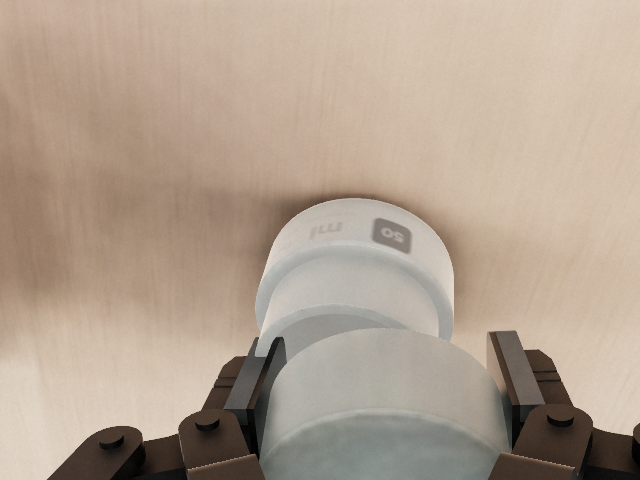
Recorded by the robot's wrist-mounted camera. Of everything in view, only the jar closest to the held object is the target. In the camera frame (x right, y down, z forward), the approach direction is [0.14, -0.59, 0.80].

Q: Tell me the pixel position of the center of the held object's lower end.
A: [384, 413]

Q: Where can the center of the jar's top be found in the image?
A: [344, 374]

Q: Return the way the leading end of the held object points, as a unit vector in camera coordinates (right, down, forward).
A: [0.07, -0.59, 0.81]

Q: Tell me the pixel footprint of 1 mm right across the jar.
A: 4.2

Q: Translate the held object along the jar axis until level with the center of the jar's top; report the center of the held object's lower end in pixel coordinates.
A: [386, 385]

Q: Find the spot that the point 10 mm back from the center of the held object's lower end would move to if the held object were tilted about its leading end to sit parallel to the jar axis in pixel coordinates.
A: [380, 448]

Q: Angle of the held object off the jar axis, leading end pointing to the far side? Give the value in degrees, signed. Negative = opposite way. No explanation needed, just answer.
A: 1

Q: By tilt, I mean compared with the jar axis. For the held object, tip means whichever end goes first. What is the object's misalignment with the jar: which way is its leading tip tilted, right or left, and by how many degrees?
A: Left, 4 degrees

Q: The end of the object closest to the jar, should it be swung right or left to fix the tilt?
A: It should be swung right.

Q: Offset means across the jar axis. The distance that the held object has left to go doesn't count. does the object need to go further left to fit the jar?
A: yes

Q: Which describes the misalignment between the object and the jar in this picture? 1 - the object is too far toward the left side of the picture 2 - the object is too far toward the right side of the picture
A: 2

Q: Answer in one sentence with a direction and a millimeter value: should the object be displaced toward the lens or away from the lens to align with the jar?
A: It should be displaced 1.7 mm toward the lens.

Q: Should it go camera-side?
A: Yes.
